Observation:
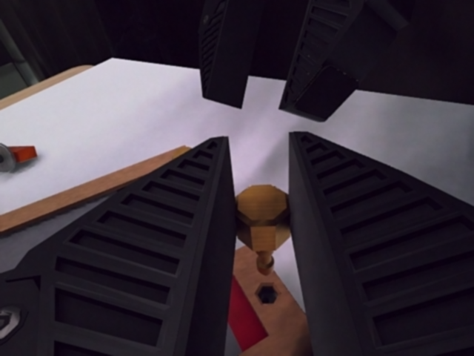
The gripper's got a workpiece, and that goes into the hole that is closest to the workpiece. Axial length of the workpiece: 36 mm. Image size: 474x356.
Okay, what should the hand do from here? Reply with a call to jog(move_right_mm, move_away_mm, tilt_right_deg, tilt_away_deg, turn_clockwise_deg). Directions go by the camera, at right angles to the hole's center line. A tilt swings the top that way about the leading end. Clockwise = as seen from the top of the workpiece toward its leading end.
jog(0.0, -0.1, -1, 0, 0)
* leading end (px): (265, 272)
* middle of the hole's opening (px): (267, 293)
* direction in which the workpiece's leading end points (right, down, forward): [0.10, 0.74, 0.67]
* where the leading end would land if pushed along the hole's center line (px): (267, 293)
